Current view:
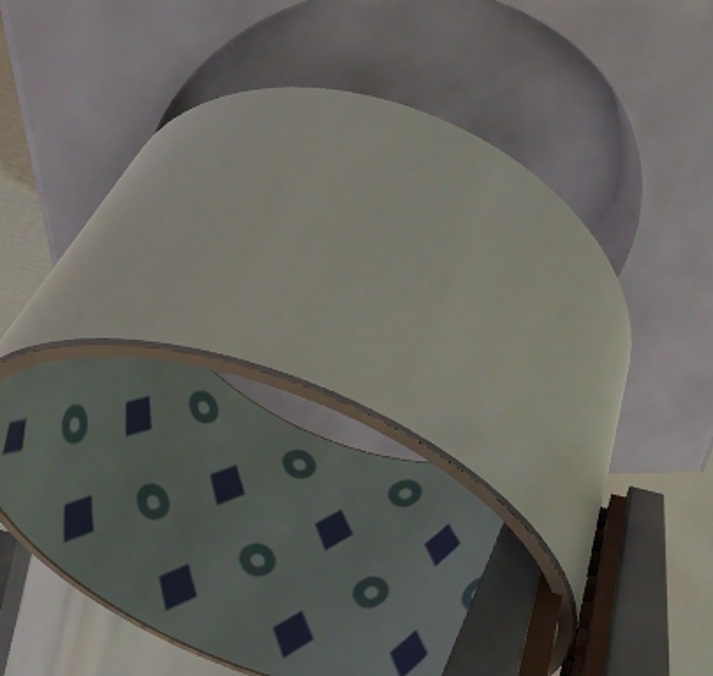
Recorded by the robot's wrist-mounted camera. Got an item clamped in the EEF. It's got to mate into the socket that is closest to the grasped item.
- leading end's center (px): (367, 311)
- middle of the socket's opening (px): (397, 229)
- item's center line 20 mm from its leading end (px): (324, 412)
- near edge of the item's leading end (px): (326, 86)
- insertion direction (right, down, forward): [-0.11, -0.66, 0.74]
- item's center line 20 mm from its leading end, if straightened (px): (375, 404)
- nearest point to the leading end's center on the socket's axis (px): (409, 321)
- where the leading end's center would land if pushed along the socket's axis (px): (360, 218)
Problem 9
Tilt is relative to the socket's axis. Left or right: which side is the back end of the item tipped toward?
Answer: Left
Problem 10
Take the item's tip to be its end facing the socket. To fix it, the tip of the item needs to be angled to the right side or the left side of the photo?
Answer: It needs to be angled to the left side.
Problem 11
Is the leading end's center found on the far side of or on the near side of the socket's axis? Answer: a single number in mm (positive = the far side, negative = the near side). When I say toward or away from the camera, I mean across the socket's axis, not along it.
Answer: -2.9
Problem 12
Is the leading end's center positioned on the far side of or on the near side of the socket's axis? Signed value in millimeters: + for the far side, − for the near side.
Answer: -2.9
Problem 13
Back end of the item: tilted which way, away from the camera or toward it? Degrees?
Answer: Away from the camera, 6°
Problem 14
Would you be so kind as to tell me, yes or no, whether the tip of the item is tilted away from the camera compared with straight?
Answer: No
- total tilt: 22 degrees
